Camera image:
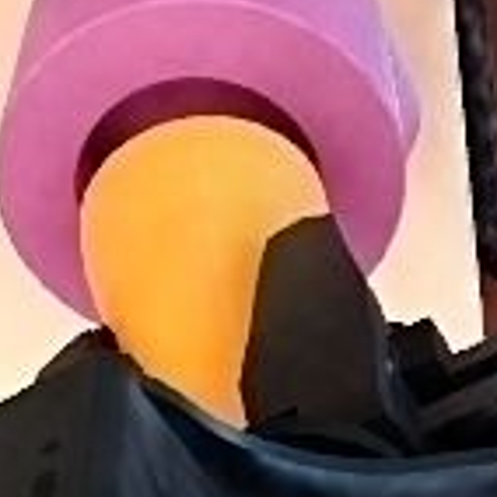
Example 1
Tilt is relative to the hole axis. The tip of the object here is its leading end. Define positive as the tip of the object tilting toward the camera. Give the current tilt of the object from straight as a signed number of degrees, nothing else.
7.0
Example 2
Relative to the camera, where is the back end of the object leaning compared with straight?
Away from the camera
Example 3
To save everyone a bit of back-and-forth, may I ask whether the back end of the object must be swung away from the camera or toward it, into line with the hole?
Toward
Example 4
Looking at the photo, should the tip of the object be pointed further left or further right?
It should be pointed further right.
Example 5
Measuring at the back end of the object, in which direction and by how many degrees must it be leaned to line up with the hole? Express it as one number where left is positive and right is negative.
+8.2°
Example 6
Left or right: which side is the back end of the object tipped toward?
Right
